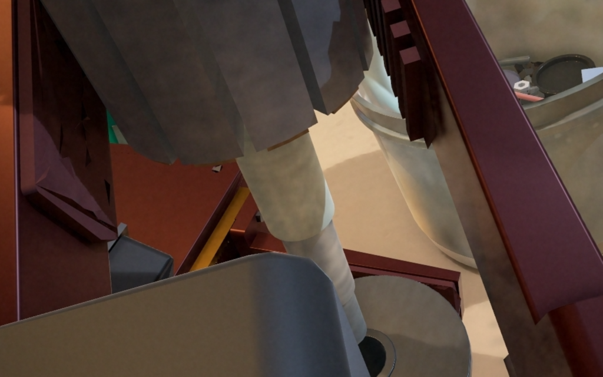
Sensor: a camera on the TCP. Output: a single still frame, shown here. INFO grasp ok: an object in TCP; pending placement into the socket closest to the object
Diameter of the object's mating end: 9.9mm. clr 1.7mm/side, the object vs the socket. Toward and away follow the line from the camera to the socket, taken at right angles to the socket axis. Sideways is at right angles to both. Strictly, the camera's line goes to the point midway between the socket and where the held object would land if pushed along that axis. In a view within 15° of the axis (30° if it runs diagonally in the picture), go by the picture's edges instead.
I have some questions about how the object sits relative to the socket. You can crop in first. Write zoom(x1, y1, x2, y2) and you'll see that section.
zoom(290, 267, 400, 377)
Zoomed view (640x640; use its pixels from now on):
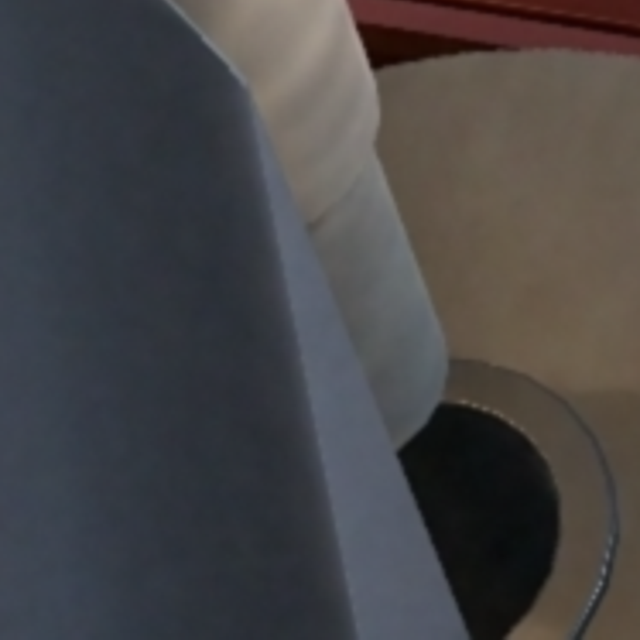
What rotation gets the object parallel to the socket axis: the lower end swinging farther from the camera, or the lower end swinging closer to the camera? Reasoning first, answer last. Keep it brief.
If it were straight, the object would be seen about 39° from end-on
It's seen about 36° from end-on
Its top leans 39 - 36 = 3° closer to the camera, so its lower end points farther from the camera
So: Closer
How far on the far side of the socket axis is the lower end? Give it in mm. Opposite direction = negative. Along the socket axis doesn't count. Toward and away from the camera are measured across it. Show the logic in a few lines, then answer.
Lower end at (343, 386), socket at (405, 539)
Gap along the axis ≈ 2.5 mm
Pushed straight in, it lands at (362, 417)
Its miss has a component of 126.3 px farther from the camera
Scale that way ≈ 18.36 px/mm
Offset = 126.3 / 18.36 = 6.9 mm
So: 6.9
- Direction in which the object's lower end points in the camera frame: [0.28, 0.72, 0.64]
